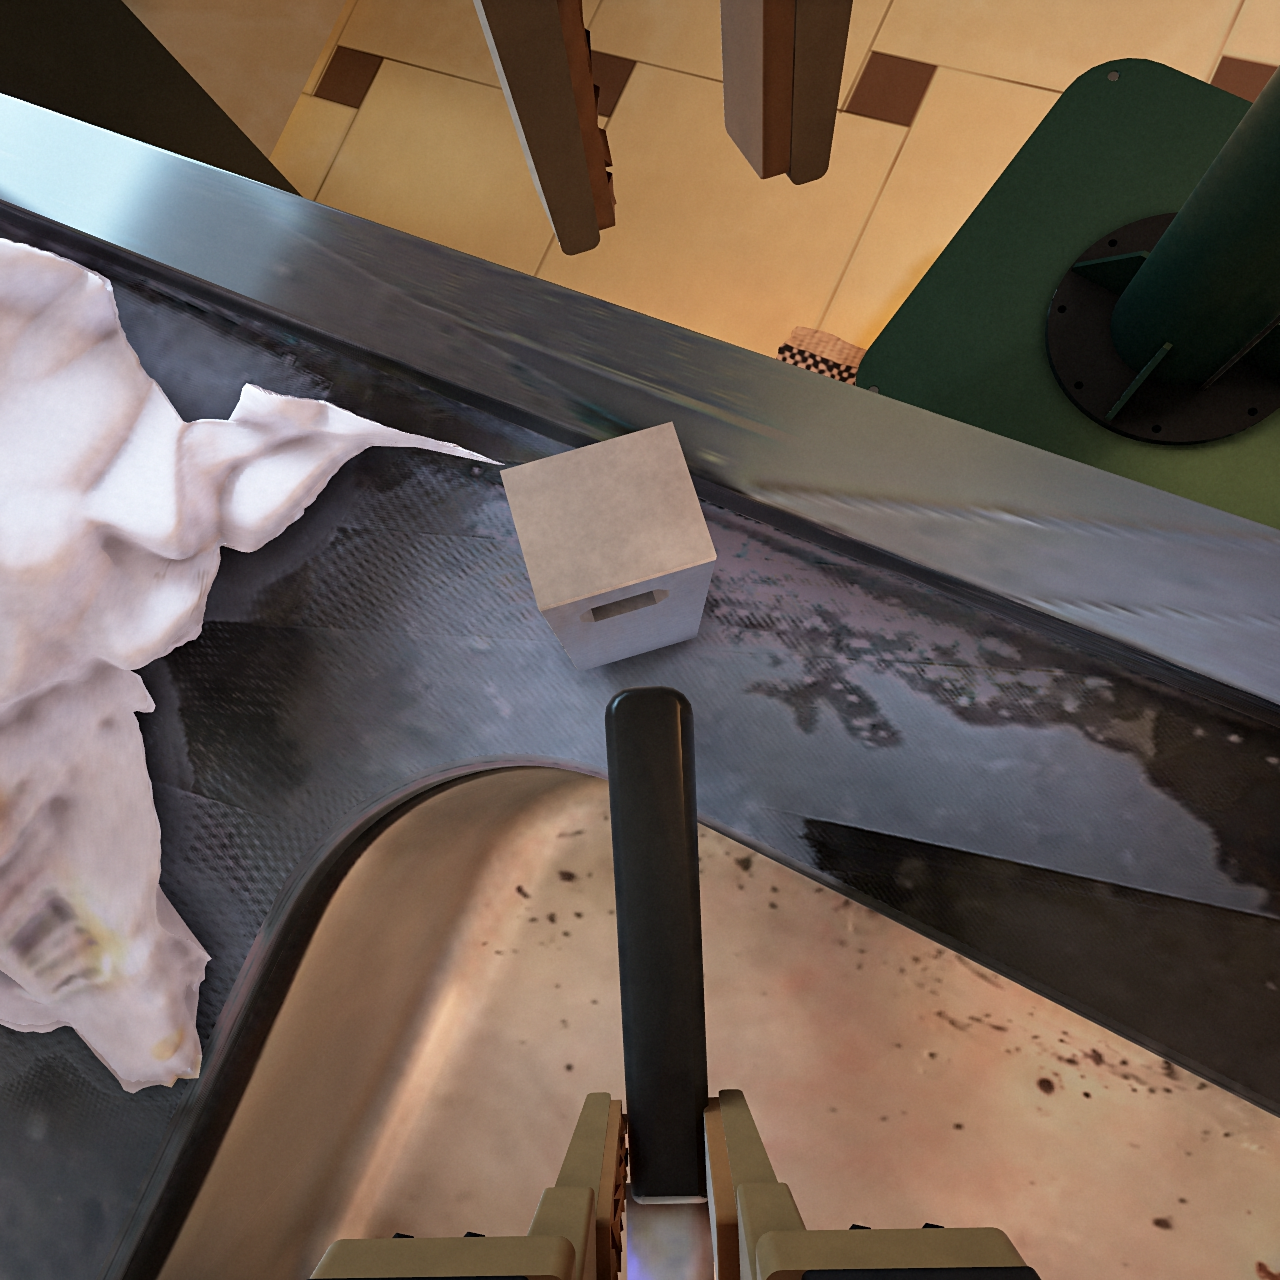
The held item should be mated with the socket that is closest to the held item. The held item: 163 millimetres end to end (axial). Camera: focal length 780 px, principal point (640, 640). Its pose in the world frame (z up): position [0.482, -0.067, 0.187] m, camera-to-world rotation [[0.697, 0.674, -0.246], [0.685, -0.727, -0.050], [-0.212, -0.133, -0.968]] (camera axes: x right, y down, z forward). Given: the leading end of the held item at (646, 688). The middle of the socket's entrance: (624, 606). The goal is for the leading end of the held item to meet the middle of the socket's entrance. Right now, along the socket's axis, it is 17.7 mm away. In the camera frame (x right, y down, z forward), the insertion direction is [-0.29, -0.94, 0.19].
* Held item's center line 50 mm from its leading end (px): (658, 950)
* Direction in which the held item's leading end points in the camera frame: [-0.04, -0.97, 0.26]
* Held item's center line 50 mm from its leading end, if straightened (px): (722, 936)
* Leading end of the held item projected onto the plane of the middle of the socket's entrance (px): (622, 607)

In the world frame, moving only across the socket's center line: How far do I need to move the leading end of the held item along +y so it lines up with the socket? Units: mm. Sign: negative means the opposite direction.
0.5

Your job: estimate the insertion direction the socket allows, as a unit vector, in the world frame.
[-0.88, 0.48, 0.00]

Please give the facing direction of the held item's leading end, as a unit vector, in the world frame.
[-0.74, 0.66, -0.11]

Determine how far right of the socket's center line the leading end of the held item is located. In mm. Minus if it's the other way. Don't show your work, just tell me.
-0.5

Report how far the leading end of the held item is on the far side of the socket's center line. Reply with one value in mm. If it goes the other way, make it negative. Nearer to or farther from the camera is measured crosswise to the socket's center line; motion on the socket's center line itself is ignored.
0.5

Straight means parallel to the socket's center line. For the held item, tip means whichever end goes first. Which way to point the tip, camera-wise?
Toward the camera.

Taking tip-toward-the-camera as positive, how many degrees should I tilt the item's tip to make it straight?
4 degrees

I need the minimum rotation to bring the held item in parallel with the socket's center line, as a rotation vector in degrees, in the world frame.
[3, 6, 13]
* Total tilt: 15°
